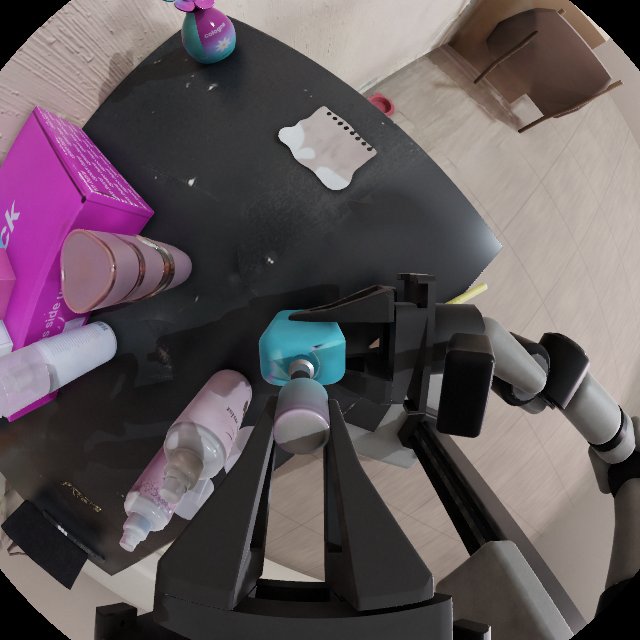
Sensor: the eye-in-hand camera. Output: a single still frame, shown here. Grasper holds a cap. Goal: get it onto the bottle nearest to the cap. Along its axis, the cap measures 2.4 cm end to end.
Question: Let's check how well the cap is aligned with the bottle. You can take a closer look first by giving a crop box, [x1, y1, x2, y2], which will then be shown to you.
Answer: [260, 350, 380, 470]
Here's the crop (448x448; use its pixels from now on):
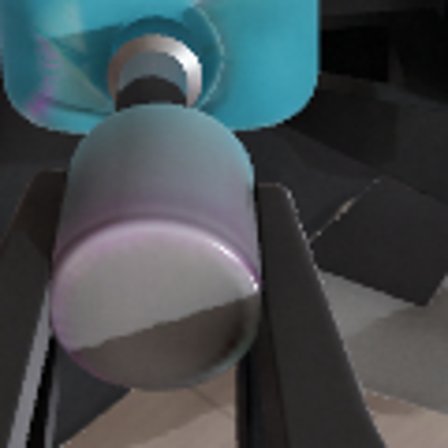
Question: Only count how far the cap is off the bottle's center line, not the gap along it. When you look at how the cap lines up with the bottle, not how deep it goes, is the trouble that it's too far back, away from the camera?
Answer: No
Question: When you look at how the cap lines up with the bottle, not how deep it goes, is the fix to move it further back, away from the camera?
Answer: Yes
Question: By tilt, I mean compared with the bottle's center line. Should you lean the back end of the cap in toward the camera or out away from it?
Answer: toward
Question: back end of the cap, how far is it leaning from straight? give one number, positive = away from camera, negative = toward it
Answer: +4°
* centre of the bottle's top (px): [151, 109]
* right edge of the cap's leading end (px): [253, 190]
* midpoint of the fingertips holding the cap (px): [159, 200]
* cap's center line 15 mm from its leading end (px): [156, 260]
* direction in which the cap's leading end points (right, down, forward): [-0.02, -0.25, 0.97]
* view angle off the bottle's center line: 23 deg
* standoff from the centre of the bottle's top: 24.2 mm
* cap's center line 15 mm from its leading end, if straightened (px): [158, 252]
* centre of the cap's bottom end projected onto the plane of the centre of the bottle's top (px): [164, 104]
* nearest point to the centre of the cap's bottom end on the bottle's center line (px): [146, 191]
